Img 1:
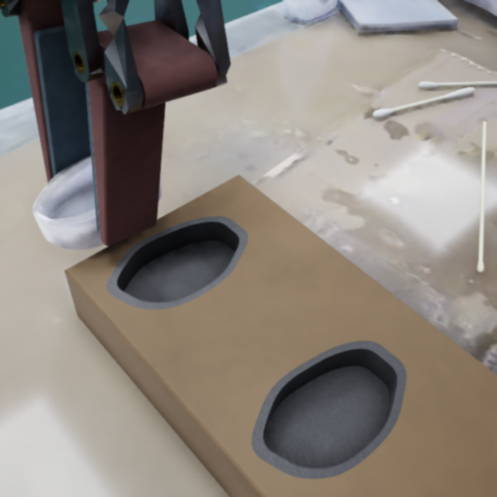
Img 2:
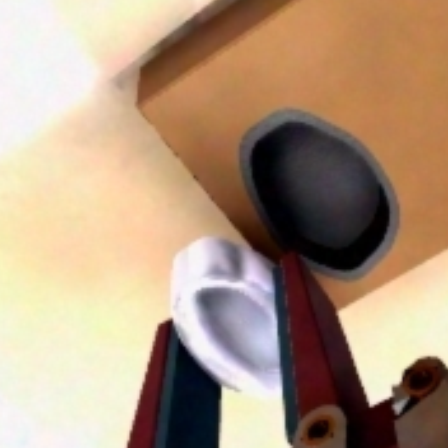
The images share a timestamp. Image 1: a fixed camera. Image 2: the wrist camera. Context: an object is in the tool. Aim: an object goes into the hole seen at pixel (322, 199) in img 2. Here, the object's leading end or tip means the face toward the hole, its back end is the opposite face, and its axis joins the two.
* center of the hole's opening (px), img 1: [181, 260]
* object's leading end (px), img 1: [105, 213]
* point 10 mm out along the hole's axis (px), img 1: [180, 242]
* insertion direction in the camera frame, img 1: [-0.05, 0.67, 0.74]
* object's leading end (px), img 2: [242, 300]
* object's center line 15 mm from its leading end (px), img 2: [247, 340]
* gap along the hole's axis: 5.9 mm
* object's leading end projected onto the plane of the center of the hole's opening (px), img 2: [240, 287]
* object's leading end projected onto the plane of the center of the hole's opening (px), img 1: [107, 224]
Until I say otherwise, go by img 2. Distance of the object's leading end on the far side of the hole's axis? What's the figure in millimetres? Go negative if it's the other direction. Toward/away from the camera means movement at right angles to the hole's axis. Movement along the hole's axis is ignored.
21.6
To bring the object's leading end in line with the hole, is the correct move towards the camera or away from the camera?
towards
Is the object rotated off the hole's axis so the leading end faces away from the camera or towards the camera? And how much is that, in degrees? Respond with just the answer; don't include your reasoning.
towards, 3 degrees
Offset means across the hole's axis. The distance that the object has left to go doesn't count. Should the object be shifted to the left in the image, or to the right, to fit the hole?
It should be shifted to the right.
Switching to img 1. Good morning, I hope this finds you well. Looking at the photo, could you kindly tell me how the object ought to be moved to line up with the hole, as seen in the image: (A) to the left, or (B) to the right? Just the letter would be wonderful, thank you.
B
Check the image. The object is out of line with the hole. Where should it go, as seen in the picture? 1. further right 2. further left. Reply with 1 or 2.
1
